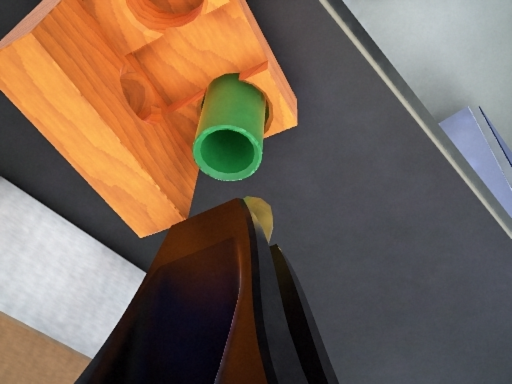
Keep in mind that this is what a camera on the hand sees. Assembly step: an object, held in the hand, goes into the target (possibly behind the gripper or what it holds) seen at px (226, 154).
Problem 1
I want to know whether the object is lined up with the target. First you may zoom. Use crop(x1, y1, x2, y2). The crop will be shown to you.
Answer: crop(160, 70, 370, 280)
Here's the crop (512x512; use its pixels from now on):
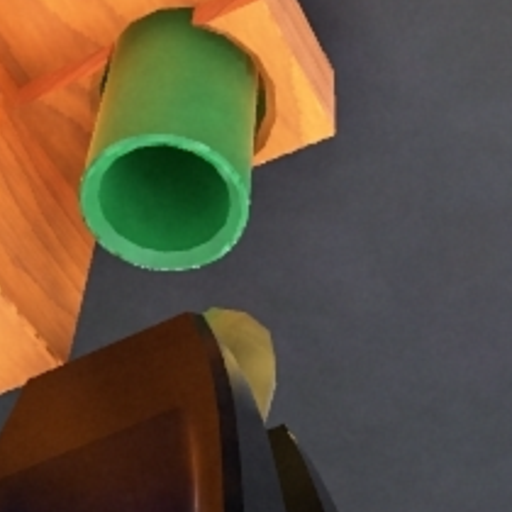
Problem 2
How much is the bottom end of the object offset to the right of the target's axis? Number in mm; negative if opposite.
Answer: 8.8
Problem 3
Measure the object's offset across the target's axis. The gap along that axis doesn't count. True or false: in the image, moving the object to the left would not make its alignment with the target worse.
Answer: True
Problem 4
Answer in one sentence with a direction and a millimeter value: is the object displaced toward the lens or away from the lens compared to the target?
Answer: It is displaced 8.6 mm away from the lens.
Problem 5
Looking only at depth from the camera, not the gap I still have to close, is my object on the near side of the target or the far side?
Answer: It's on the far side.
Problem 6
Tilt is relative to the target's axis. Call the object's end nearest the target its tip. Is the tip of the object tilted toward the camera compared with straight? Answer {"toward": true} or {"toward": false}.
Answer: {"toward": true}
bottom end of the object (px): (232, 334)
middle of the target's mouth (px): (163, 207)
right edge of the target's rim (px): (235, 216)
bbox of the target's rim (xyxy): [91, 146, 235, 262]
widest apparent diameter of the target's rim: 144 px
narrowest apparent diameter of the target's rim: 114 px
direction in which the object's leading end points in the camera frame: [0.24, -0.72, 0.65]
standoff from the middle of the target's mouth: 9.0 mm
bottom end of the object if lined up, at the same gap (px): (154, 261)
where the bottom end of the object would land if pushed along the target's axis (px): (236, 278)
